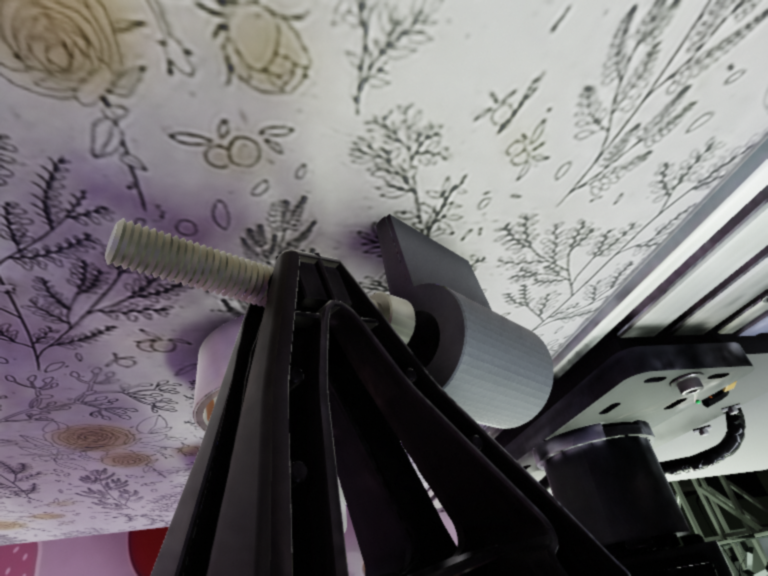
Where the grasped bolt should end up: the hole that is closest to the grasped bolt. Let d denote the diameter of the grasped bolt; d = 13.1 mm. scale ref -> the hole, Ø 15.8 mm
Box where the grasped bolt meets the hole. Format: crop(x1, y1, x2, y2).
crop(220, 120, 560, 460)
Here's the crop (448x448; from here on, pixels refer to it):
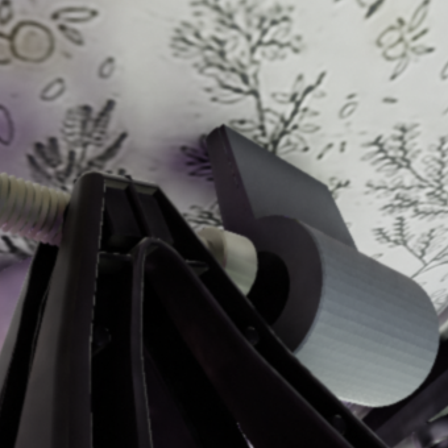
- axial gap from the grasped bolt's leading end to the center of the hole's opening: 4.4 mm
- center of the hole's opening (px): (256, 292)
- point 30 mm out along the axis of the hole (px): (126, 243)
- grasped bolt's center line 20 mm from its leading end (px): (144, 244)
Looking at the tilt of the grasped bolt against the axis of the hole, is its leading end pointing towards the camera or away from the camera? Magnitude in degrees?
4 deg towards
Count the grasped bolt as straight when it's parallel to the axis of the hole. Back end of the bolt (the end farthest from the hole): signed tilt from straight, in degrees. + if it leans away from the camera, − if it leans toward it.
4°
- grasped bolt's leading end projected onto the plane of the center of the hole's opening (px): (251, 278)
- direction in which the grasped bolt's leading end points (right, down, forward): [0.77, 0.27, 0.58]
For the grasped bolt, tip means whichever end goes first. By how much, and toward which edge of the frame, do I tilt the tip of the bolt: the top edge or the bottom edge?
4° toward the bottom edge
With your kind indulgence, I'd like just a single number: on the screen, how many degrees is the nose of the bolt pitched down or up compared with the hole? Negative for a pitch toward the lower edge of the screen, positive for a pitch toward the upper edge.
+4°
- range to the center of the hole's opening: 11.5 cm
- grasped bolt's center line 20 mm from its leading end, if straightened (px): (150, 238)
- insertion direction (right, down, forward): [0.71, 0.32, 0.63]
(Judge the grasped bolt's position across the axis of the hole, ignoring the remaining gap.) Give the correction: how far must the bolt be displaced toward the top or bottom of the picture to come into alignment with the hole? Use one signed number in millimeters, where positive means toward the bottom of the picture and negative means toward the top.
+2.1 mm
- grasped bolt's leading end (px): (235, 271)
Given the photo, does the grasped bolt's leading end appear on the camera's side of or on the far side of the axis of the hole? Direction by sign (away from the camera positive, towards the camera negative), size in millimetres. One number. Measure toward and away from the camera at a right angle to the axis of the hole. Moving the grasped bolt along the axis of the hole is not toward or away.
2.4
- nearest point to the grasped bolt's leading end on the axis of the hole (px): (239, 286)
